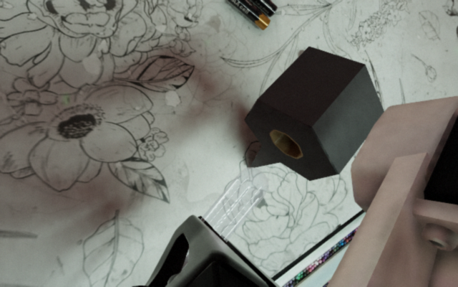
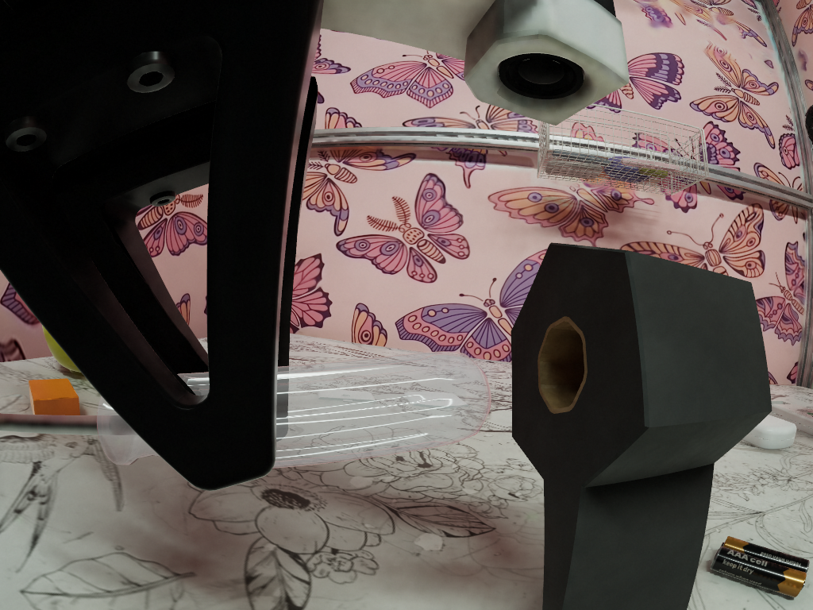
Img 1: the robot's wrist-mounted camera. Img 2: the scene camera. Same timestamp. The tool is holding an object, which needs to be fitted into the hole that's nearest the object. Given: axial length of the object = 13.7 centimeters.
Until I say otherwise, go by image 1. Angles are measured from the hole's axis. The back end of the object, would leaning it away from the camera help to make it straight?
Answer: No
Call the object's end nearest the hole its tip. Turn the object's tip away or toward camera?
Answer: away
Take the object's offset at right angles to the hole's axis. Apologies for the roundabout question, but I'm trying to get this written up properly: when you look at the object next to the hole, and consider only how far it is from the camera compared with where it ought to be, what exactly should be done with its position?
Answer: Move it closer to the camera
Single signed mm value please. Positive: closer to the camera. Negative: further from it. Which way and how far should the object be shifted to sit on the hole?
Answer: 6.3
